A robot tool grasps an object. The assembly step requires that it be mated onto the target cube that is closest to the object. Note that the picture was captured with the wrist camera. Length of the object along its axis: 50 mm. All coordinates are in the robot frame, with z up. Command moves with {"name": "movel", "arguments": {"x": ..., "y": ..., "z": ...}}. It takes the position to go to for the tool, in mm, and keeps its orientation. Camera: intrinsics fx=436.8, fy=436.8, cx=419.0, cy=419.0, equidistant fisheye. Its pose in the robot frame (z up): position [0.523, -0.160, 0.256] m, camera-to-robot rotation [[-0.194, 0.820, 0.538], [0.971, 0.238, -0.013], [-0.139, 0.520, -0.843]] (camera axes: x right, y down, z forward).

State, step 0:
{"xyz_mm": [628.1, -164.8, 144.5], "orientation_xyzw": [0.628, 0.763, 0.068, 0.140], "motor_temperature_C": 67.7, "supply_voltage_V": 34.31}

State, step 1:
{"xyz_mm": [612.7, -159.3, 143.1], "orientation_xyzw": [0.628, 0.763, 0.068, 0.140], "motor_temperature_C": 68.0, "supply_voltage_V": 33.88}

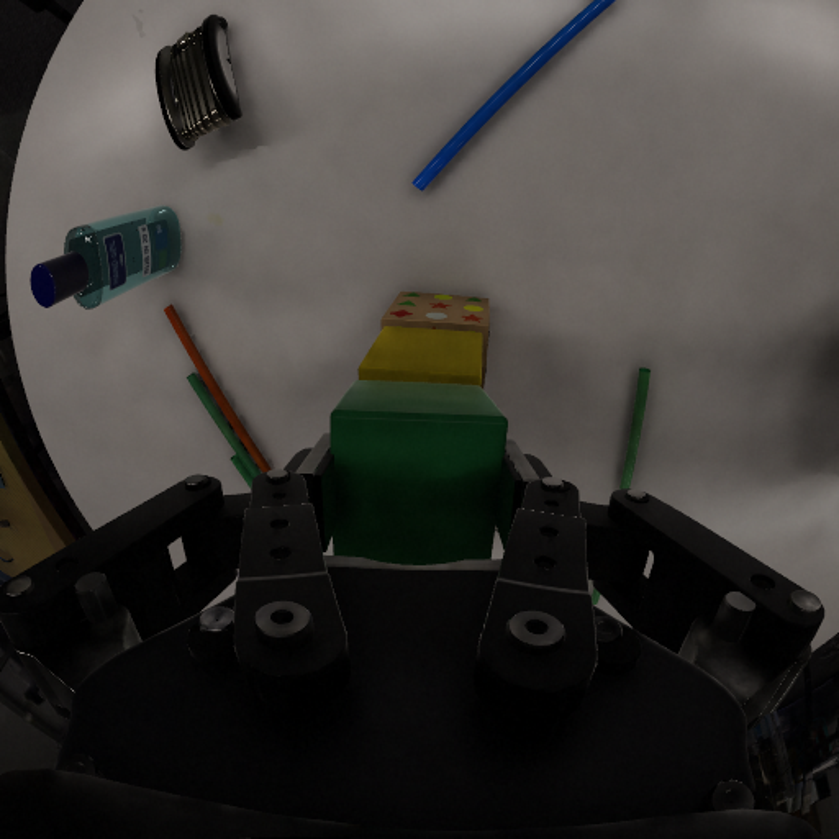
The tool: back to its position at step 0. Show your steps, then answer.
Now at [612.7, -159.3, 143.1]
Move by [15.4, -5.5, 1.4]
x: 612.7 + 15.4 = 628.1
y: -159.3 - 5.5 = -164.8
z: 143.1 + 1.4 = 144.5
So: {"name": "movel", "arguments": {"x": 628.1, "y": -164.8, "z": 144.5}}
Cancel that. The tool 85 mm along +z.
{"name": "movel", "arguments": {"x": 612.7, "y": -159.3, "z": 228.1}}
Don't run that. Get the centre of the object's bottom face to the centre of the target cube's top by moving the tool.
{"name": "movel", "arguments": {"x": 612.7, "y": -160.1, "z": 130.1}}
